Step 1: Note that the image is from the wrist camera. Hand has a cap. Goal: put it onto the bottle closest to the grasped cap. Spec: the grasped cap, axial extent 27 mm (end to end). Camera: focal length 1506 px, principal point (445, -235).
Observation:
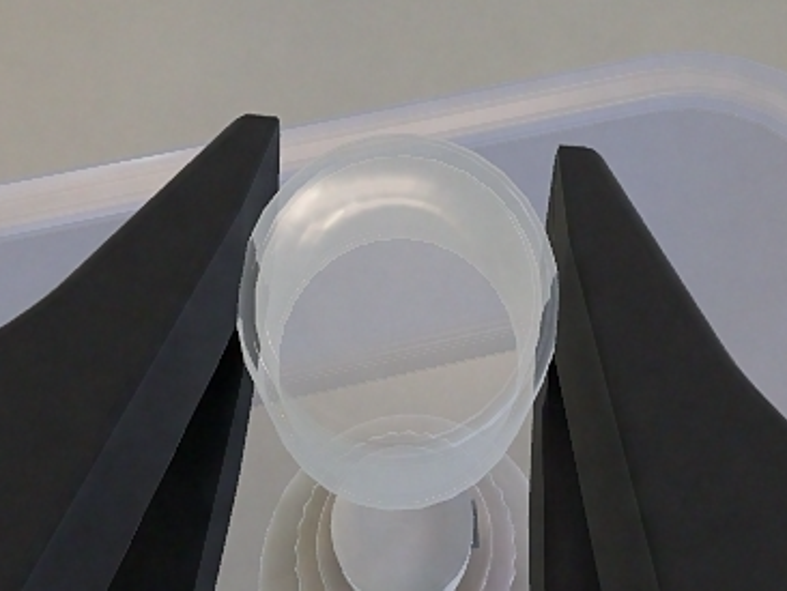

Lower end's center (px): (398, 362)
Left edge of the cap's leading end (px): (263, 361)
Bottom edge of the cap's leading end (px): (396, 511)
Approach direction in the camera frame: [-0.01, 0.55, 0.83]
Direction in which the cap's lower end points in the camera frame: [-0.03, 0.52, 0.85]

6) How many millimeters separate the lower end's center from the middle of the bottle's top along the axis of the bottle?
Hard to tell when looking along the axis: roughly 21 to 37 mm. A look from the side would help.
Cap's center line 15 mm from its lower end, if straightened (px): (394, 315)
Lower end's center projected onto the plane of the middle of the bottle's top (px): (404, 431)

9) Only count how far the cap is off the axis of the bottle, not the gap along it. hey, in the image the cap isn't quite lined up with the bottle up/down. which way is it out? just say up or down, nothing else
up

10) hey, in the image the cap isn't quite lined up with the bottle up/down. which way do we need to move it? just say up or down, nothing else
down

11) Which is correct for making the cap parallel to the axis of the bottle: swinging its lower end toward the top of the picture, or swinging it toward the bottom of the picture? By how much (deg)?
2.3° down

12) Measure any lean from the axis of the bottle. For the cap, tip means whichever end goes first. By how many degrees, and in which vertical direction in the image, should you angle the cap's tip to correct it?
2.3° down
